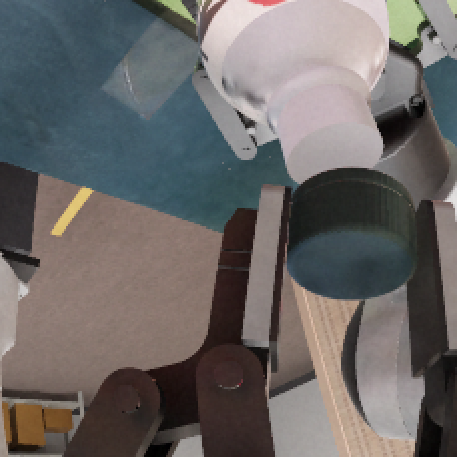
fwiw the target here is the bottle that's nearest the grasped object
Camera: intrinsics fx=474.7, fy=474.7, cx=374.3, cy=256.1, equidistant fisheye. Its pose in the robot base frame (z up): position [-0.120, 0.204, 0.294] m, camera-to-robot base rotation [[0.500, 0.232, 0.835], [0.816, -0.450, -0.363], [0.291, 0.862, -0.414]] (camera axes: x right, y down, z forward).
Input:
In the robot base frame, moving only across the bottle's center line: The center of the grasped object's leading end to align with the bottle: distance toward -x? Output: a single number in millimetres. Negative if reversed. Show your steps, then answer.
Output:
Move to the right ≈ 0.5 mm, along [0.41, 0.91, 0.00]
Move further from the camera ≈ -0.3 mm, along [0.91, -0.41, 0.00]
x: 0.5 × 0.41 + -0.3 × 0.91 = -0.1 mm
Final answer: 0.1

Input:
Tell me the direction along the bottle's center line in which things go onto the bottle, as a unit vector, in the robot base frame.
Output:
[0.00, 0.00, -1.00]

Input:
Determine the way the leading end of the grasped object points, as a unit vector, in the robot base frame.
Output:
[0.27, 0.13, -0.95]

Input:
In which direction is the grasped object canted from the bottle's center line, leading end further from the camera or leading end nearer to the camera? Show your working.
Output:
Leading end at (351, 211)
10 mm back along its center line: (351, 243)
If it were straight, that would be at (362, 245)
The difference has a component of 3.6 px nearer to the camera
At about 1.86 px/mm, that's 3.6 / 1.86 = 1.9 mm
Its rear end leans asin(1.9 / 10) = 11° that way, so its leading end points further from the camera
Final answer: Further

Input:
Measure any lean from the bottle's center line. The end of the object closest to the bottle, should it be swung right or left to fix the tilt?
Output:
It should be swung left.
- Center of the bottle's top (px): (335, 158)
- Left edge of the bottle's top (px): (288, 174)
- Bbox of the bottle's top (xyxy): [286, 123, 383, 188]
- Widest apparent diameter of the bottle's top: 100 px
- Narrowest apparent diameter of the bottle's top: 60 px
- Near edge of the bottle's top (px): (325, 127)
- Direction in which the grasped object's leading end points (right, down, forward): [-0.04, -0.82, 0.57]
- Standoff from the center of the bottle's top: 17.1 mm
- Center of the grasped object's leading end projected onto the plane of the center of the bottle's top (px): (334, 159)
